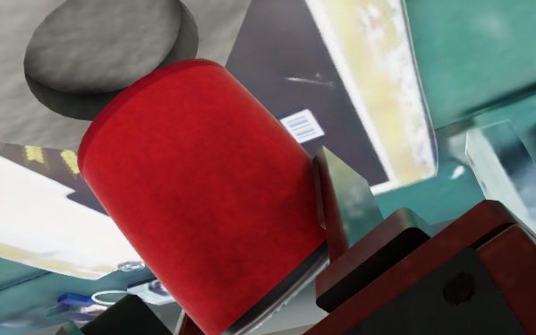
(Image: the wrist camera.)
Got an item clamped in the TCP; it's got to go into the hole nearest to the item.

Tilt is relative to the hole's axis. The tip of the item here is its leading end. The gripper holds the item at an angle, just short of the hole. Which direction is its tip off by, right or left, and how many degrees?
Left, 8 degrees
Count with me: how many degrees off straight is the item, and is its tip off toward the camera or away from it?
6 degrees, toward the camera.
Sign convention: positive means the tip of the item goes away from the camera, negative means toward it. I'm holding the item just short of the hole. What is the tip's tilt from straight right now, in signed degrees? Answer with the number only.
-6
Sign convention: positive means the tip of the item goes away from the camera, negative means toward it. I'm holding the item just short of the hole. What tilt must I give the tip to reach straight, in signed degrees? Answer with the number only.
6
